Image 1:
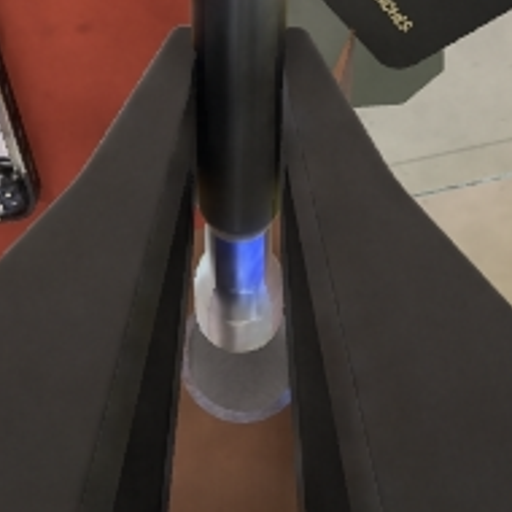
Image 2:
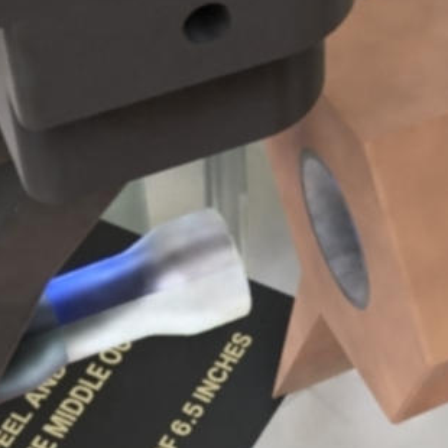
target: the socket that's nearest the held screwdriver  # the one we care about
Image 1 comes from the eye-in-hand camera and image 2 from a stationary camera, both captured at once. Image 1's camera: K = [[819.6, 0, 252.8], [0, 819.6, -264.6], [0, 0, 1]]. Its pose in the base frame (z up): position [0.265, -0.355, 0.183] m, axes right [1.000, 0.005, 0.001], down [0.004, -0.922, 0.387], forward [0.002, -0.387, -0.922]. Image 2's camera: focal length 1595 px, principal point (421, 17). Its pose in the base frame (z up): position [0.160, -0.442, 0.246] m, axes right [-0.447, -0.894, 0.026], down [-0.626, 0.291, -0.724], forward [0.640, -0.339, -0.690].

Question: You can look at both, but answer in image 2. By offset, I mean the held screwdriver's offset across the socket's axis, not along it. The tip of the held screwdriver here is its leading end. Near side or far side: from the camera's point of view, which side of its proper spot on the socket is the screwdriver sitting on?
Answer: Near side
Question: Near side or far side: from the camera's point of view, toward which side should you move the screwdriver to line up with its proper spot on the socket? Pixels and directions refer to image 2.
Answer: Far side
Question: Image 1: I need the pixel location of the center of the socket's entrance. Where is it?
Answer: (242, 350)
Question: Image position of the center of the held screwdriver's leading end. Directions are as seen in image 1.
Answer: (239, 308)
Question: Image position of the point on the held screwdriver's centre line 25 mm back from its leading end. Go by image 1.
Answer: (238, 184)
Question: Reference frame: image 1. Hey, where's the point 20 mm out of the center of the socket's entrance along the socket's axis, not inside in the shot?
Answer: (242, 260)
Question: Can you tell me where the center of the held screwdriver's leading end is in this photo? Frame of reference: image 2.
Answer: (230, 259)
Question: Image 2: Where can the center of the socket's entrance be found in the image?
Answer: (333, 228)
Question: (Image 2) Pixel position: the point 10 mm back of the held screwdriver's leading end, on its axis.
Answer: (143, 291)
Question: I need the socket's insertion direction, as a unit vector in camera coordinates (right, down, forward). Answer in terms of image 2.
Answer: [0.89, -0.29, 0.34]
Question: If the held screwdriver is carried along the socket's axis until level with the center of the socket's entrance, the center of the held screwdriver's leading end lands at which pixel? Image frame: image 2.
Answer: (334, 221)
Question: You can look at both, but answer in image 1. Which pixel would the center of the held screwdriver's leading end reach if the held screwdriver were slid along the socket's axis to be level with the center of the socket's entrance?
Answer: (239, 363)
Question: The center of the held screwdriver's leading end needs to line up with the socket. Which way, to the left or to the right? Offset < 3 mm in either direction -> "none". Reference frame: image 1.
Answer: none
